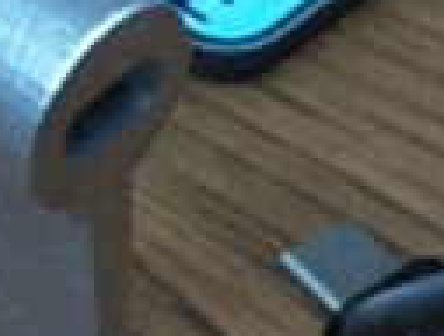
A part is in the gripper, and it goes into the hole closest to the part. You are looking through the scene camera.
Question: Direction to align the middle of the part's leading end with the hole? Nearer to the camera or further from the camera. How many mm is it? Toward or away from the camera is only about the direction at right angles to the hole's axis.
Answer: 0 mm

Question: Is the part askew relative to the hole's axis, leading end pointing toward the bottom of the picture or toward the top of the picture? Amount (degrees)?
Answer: Up, 8°

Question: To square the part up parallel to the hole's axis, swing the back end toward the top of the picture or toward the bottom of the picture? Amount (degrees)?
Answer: Up, 8°

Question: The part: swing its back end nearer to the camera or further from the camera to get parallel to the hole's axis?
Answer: Further

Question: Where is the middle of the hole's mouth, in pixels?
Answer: (112, 110)

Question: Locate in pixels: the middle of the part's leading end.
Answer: (313, 242)

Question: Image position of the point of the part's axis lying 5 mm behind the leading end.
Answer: (356, 280)

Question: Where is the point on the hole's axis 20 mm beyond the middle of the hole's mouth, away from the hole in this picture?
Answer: (289, 223)

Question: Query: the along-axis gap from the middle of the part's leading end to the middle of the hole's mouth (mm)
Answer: 23 mm

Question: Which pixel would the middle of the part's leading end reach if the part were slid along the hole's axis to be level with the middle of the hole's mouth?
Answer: (109, 112)
